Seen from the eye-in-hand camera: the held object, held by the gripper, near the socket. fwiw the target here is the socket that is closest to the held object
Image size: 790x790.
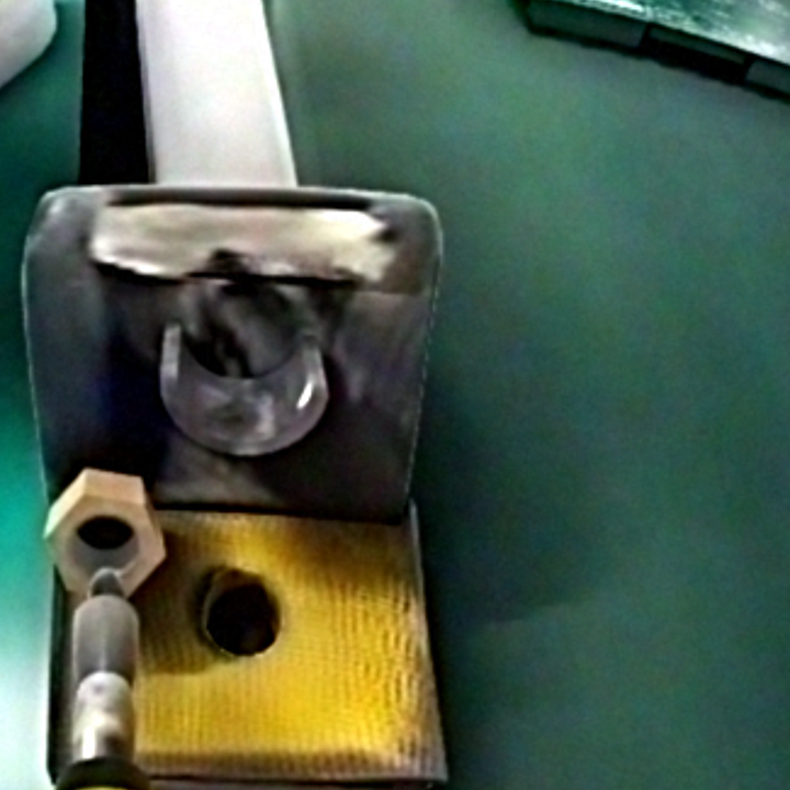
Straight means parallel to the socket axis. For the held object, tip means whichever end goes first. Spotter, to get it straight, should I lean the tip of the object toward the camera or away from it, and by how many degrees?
Away from the camera, 14°

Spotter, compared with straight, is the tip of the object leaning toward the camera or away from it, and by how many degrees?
Toward the camera, 14°

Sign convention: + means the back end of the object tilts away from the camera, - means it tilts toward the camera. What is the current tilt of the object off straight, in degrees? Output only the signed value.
+14

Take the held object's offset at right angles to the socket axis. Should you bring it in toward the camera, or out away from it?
In toward the camera

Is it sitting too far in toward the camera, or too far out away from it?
Too far out away from it
